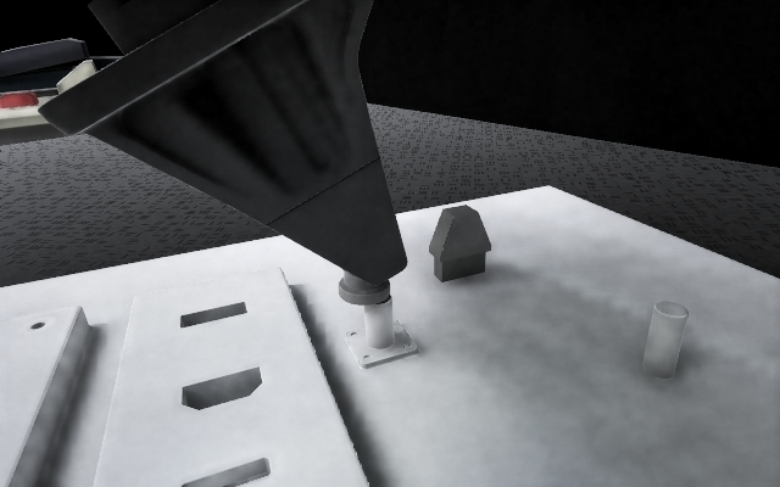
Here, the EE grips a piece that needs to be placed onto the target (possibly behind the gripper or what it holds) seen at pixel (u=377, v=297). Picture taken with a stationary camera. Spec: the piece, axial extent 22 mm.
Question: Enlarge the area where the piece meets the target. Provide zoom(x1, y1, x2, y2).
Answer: zoom(280, 220, 410, 350)
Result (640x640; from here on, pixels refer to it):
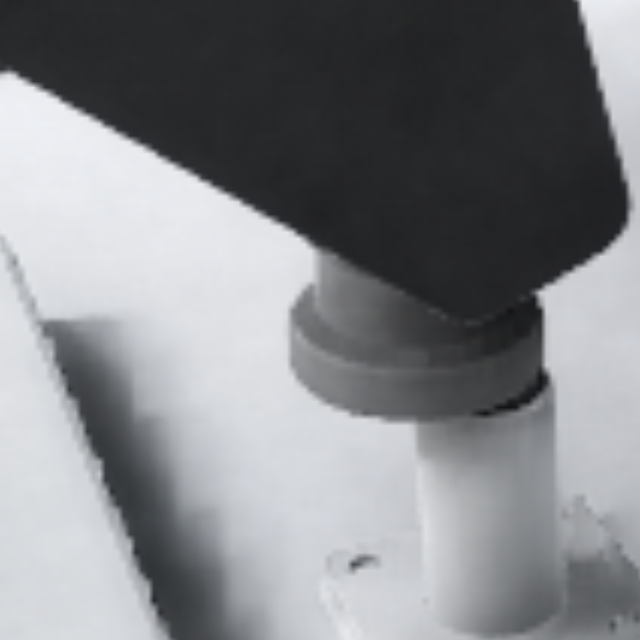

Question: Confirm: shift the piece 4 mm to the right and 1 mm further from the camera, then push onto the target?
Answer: Not yet. Tilt the piece's top 3.4 degrees to the left, pivoting on its bottom. Then make that move, and slide it straight on.

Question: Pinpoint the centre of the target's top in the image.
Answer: [481, 381]

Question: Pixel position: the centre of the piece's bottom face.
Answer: [417, 360]

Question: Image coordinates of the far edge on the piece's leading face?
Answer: [413, 301]

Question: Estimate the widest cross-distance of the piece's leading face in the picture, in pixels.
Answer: 255 px

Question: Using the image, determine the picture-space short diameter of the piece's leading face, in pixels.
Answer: 123 px

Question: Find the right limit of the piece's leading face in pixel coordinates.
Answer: [544, 357]

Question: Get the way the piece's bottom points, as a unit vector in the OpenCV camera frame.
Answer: [-0.01, 0.92, 0.39]

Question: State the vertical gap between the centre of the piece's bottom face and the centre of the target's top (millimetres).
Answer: 2 mm

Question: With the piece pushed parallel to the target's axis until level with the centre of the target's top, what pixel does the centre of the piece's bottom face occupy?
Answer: [419, 393]

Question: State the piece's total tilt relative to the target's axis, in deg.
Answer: 3.6 degrees
